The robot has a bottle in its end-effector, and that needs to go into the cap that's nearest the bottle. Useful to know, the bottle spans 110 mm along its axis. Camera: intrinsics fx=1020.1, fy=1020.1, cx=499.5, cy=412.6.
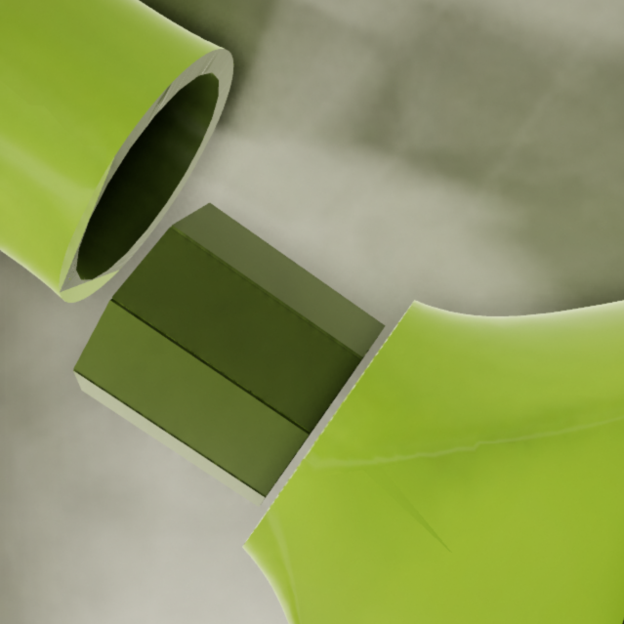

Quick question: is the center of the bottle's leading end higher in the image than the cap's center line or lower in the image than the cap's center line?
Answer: Lower

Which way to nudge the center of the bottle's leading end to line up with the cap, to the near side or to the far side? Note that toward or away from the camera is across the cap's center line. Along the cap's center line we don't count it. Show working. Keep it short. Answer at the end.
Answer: Leading end at [145, 296], cap at [150, 178]
Gap along the axis ≈ 4.3 mm
Pushed straight in, it lands at [85, 258]
Its miss has a component of 9.5 px to the near side
Scale that way ≈ 3.86 px/mm
Offset = 9.5 / 3.86 = 2.5 mm
So: Far side

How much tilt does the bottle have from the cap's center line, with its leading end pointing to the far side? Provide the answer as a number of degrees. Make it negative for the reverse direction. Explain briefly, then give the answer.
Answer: If it were straight, the bottle would be seen about 80° from end-on
It's seen about 79° from end-on
Its tail end leans 80 - 79 = 1° to the near side, so its leading end points to the far side
So: +1

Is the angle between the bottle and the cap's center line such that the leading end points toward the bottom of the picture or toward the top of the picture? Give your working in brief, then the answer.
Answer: Leading end at [145, 296]
30 mm back along its center line: [521, 553]
If it were straight, that would be at [527, 540]
The difference has a component of 14.2 px toward the bottom of the picture
At about 14.6 px/mm, that's 14.2 / 14.6 = 1.0 mm
Its tail end leans asin(1.0 / 30) = 2° that way, so its leading end points toward the top of the picture
So: Up

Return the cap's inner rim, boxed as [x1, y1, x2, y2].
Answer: [75, 73, 218, 278]

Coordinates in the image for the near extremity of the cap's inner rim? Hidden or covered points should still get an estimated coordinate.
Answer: [125, 154]

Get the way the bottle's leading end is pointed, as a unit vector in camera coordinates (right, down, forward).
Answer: [-0.81, -0.57, -0.14]

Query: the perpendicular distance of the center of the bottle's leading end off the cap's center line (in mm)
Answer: 7.1
